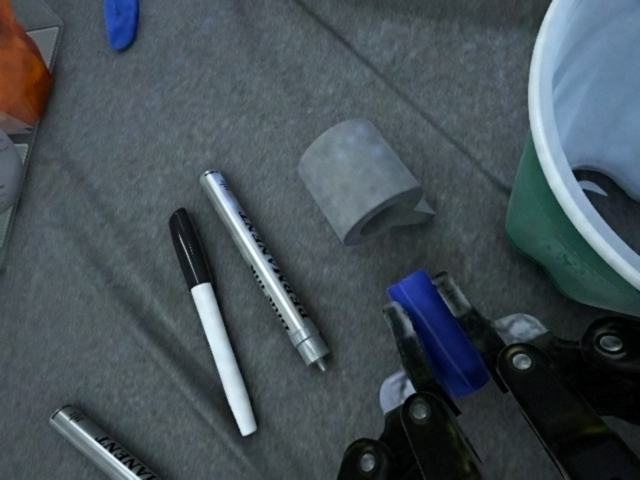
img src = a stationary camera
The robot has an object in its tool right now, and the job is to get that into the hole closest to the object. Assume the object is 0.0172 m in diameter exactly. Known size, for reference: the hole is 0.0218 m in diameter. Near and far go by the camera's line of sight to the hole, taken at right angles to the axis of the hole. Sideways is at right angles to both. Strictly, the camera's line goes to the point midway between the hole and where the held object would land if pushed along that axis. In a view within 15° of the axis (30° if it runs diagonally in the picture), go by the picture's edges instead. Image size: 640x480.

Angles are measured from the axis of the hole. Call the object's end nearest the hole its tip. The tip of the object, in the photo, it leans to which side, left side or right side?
right
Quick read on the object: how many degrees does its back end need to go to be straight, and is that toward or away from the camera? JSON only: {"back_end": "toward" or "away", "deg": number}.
{"back_end": "toward", "deg": 6}
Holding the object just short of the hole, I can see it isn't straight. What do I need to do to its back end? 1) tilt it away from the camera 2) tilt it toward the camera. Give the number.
2
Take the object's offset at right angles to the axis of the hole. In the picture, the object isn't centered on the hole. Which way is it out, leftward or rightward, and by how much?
Leftward, 6.6 mm
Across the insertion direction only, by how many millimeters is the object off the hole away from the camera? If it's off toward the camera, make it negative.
+2.4 mm
